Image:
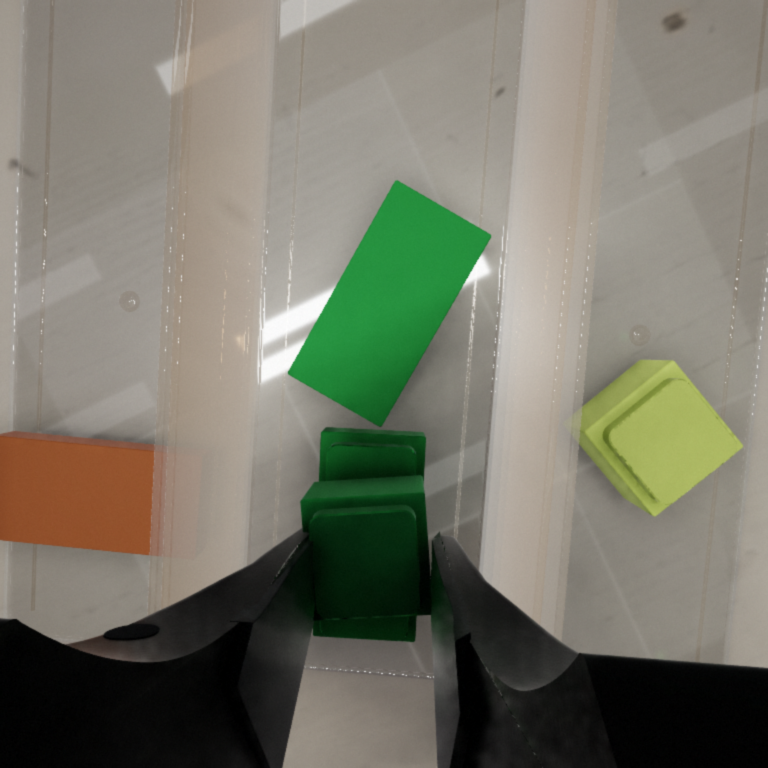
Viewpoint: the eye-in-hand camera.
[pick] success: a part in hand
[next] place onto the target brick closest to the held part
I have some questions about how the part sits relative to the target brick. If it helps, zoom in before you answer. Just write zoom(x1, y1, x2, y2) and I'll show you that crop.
zoom(200, 388, 580, 768)
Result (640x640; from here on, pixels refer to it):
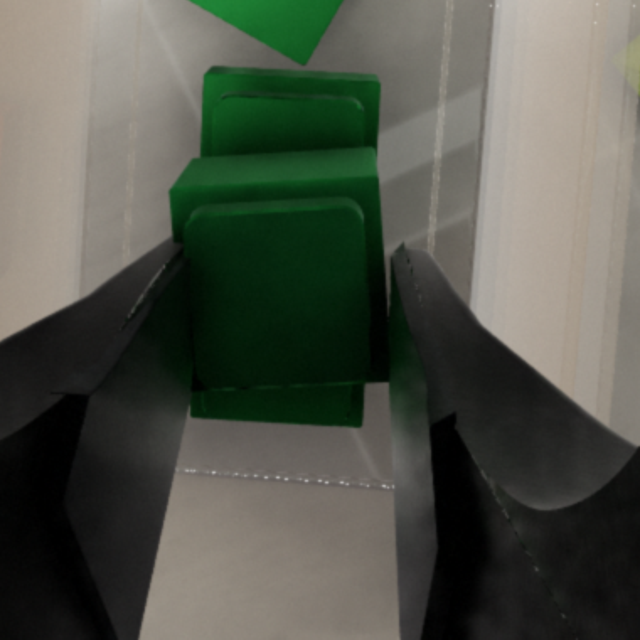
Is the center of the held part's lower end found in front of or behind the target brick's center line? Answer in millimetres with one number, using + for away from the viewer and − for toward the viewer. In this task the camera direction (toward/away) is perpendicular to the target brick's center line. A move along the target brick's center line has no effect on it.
-4.3
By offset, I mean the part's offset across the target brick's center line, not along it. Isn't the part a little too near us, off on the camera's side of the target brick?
Yes
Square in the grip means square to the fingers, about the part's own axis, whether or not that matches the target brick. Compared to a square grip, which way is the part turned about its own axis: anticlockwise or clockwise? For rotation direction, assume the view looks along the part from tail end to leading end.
Anticlockwise
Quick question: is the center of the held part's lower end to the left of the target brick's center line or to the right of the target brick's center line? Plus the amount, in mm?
Right, 0.7 mm
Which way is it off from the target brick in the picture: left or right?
Right
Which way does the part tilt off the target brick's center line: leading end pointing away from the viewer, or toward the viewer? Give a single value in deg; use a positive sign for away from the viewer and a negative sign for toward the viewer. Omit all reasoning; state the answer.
0.0
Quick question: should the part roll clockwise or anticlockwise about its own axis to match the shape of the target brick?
Clockwise
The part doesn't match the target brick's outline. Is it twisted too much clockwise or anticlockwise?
anticlockwise
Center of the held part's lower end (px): (288, 242)
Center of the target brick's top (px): (282, 262)
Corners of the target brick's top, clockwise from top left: (212, 92), (367, 100), (350, 429), (199, 420)
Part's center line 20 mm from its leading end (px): (280, 288)
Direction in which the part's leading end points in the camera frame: [0.04, -0.06, 1.00]
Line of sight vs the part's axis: 19.8°
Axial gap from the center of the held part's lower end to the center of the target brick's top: 1.3 mm
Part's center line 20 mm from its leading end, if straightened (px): (282, 288)
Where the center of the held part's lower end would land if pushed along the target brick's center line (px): (289, 239)
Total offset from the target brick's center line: 4.3 mm
